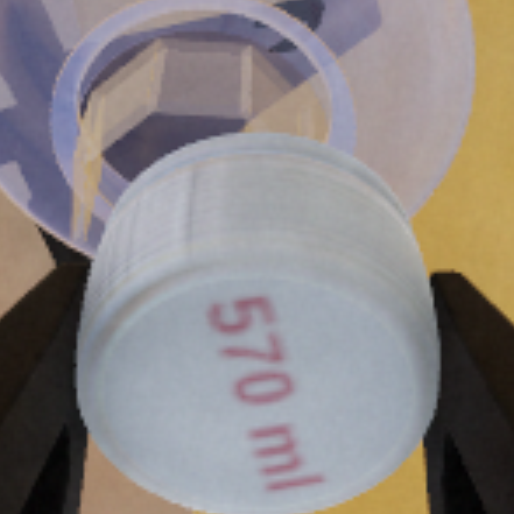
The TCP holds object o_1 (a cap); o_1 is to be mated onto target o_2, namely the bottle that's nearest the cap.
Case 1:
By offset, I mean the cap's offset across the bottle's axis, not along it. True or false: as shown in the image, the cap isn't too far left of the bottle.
True
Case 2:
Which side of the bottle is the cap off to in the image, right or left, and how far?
Right, 7.2 mm
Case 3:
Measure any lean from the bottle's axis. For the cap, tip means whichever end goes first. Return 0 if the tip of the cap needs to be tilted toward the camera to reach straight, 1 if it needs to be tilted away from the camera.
1
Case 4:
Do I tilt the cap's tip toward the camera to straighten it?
No.
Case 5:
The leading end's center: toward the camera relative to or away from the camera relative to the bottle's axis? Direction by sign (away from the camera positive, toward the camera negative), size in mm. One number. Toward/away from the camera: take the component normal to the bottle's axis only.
0.5
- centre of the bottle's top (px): [192, 209]
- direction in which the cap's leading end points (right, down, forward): [-0.01, -0.45, 0.90]
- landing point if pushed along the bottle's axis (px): [259, 216]
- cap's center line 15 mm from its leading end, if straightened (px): [257, 361]
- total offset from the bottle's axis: 7.2 mm
